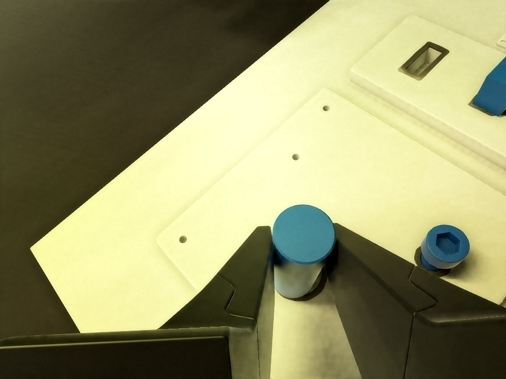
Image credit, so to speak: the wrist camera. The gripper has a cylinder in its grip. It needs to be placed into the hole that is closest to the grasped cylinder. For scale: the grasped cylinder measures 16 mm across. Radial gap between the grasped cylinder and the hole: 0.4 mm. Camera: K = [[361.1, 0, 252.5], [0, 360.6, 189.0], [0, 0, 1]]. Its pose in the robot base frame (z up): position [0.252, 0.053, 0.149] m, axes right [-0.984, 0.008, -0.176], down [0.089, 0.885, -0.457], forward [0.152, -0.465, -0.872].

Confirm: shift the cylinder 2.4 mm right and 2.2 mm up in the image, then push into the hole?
No. Swing the cylinder's rear end 8.2° left, pivoting on its bottom. Then make that move, and slide it straight in.

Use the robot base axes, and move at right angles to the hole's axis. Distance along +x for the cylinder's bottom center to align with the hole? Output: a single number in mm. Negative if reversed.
-2.5

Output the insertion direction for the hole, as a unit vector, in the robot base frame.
[0.00, 0.00, -1.00]

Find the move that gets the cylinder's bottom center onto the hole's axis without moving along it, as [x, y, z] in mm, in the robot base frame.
[-2.5, -2.2, 0.0]

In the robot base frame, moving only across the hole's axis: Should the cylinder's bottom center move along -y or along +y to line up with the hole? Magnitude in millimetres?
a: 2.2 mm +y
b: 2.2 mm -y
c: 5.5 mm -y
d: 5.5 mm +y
b
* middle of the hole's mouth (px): (298, 272)
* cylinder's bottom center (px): (291, 276)
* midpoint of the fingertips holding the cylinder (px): (291, 241)
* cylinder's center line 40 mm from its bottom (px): (301, 243)
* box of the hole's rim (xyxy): [276, 250, 321, 294]
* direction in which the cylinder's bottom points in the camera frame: [0.03, 0.44, 0.90]

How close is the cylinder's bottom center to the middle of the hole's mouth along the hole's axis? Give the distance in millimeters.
Hard to tell from nearly end-on: about 0 to 11 mm. A look from the side would help.
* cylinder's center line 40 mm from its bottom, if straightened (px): (280, 240)
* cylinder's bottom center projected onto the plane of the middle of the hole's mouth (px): (292, 278)
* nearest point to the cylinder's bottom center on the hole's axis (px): (298, 270)
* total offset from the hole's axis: 3.3 mm
